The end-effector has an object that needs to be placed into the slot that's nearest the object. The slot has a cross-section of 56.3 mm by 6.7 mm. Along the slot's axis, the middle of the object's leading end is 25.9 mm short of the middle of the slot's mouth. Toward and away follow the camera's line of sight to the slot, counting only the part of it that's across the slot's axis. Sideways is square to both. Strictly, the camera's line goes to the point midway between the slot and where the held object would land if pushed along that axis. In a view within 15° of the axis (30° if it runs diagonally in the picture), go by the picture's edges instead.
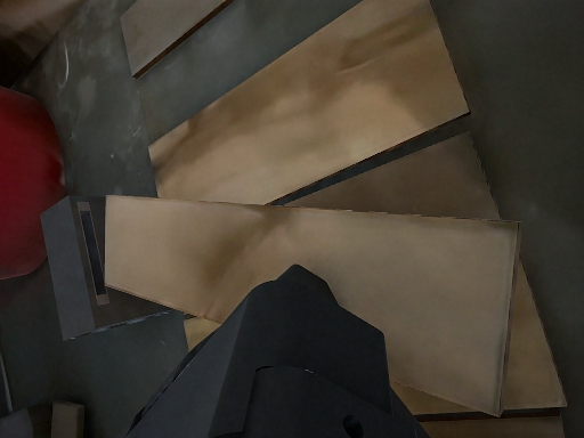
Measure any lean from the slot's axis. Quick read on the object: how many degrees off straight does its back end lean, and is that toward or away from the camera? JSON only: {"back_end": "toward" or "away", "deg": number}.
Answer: {"back_end": "toward", "deg": 14}
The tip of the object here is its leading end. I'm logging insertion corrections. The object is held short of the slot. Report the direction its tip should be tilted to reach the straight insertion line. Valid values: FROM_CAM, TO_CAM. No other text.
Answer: TO_CAM
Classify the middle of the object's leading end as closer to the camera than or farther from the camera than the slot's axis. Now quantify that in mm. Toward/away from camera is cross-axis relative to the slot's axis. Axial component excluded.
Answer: closer, 5 mm
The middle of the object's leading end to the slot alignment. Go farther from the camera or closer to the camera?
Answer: farther
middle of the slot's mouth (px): (93, 251)
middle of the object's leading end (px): (108, 240)
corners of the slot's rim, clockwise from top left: (79, 210), (89, 210), (106, 293), (96, 295)
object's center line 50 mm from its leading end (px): (156, 249)
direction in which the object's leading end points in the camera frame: [-0.78, -0.07, 0.63]
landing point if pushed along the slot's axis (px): (85, 252)
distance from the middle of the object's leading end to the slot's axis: 5 mm
